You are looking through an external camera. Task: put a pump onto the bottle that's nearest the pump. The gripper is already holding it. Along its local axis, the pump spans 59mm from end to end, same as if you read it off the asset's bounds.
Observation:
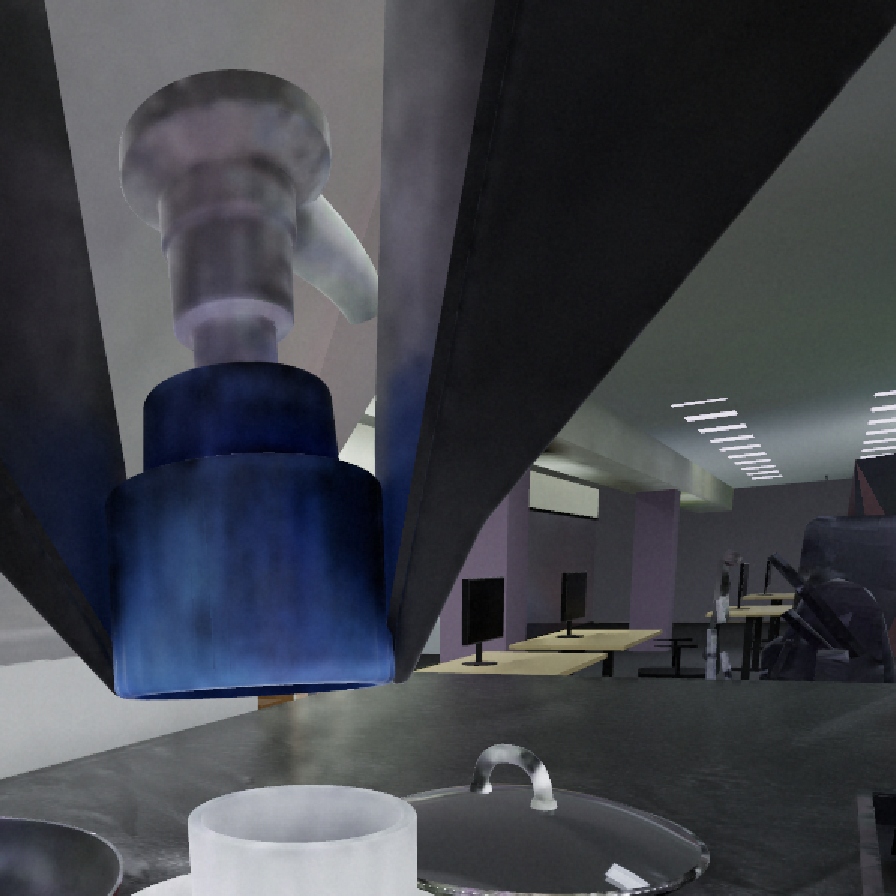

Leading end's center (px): (255, 692)
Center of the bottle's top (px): (300, 811)

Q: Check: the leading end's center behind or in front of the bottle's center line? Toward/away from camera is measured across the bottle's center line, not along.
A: In front

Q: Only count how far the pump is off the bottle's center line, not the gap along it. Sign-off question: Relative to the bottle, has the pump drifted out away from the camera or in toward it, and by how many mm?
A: In toward the camera, 2.6 mm
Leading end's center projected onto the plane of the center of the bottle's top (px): (260, 819)
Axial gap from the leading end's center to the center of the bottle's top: 14.5 mm

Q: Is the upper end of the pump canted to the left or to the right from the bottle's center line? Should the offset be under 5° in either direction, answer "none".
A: none

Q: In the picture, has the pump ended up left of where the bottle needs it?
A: Yes

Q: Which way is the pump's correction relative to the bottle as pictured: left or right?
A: Right

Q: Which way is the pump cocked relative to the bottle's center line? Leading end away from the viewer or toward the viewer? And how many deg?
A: Toward, 10°

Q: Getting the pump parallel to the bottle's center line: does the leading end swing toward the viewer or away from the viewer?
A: Away
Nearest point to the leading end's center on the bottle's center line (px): (296, 687)
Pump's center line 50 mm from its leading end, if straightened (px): (233, 184)
